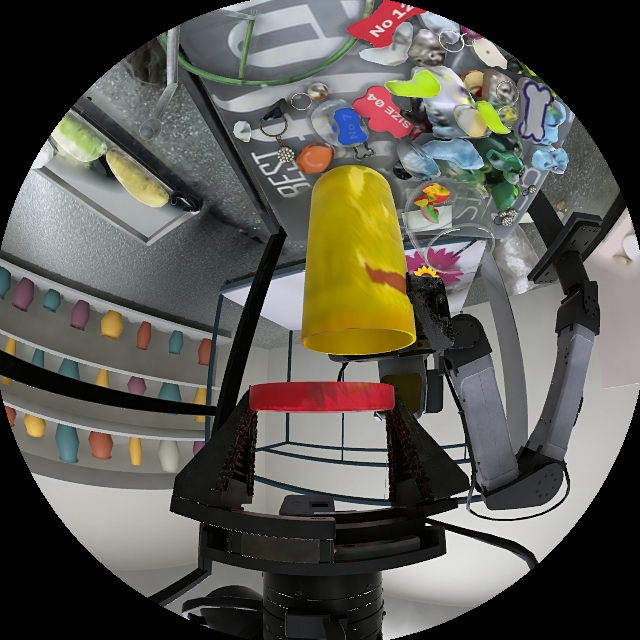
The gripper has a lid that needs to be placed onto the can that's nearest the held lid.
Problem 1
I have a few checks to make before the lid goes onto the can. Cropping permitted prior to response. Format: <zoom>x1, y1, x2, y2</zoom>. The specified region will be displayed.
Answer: <zoom>130, 180, 500, 550</zoom>
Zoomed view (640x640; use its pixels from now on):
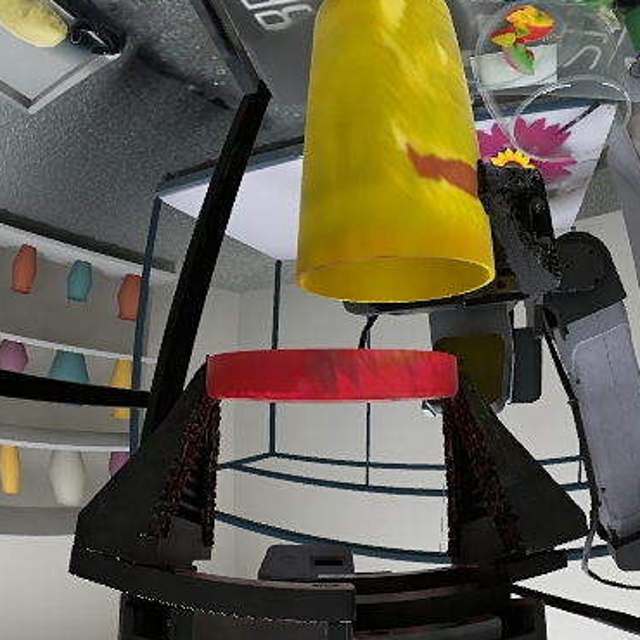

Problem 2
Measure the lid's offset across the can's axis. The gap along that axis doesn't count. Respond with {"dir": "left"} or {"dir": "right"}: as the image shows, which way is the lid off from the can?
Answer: {"dir": "left"}

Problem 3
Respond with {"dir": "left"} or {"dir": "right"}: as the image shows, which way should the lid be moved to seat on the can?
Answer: {"dir": "right"}

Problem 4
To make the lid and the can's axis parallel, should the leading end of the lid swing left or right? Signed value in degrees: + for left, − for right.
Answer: -1

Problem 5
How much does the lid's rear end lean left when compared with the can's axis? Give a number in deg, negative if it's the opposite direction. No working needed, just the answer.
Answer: -1

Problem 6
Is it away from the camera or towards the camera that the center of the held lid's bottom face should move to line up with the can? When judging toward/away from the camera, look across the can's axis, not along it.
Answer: Away

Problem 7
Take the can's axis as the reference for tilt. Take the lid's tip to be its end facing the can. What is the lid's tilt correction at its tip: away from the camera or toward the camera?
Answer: The tip needs 5° toward the camera.

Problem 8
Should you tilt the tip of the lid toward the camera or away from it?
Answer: toward
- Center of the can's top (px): [395, 284]
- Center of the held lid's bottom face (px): [332, 366]
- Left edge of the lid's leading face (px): [216, 364]
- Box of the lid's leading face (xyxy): [208, 348, 456, 376]
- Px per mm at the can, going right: 2.4
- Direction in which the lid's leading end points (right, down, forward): [0.00, -0.91, 0.41]
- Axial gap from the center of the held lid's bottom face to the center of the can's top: 34 mm
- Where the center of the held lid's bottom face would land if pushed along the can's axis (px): [333, 275]
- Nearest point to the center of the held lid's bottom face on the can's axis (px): [396, 367]
